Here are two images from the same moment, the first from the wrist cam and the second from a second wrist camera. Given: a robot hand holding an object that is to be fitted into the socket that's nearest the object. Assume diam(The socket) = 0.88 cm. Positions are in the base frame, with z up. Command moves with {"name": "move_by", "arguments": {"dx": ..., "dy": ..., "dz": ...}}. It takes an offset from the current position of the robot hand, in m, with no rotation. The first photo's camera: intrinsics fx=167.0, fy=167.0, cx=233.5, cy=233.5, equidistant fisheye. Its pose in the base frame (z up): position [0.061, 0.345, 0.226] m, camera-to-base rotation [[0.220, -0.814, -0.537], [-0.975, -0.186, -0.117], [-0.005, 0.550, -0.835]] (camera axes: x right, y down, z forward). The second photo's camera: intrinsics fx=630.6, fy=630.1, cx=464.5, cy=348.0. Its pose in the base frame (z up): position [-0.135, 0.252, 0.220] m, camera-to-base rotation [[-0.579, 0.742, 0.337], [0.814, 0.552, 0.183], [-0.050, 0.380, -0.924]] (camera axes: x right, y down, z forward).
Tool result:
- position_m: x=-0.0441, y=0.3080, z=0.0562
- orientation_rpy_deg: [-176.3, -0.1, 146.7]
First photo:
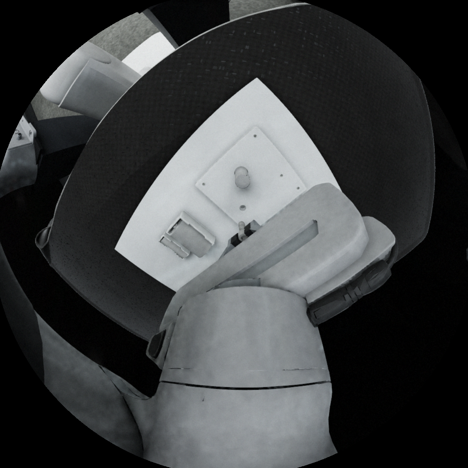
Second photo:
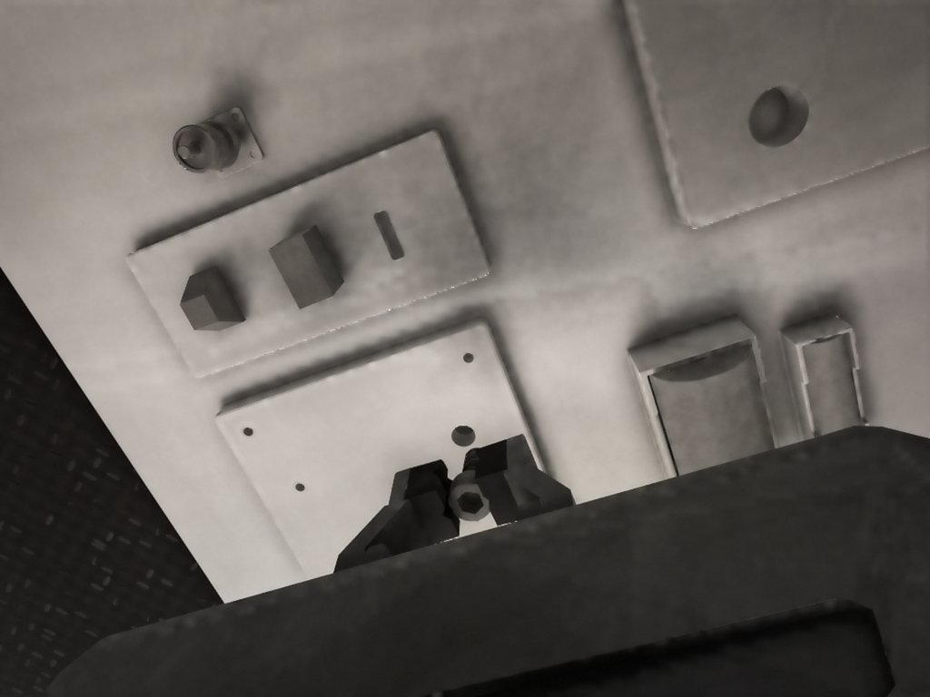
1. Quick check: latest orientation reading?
[-176.3, -0.1, 146.7]
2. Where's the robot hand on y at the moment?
0.3080
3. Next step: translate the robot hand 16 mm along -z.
{"name": "move_by", "arguments": {"dx": 0.0000, "dy": 0.0000, "dz": -0.0160}}
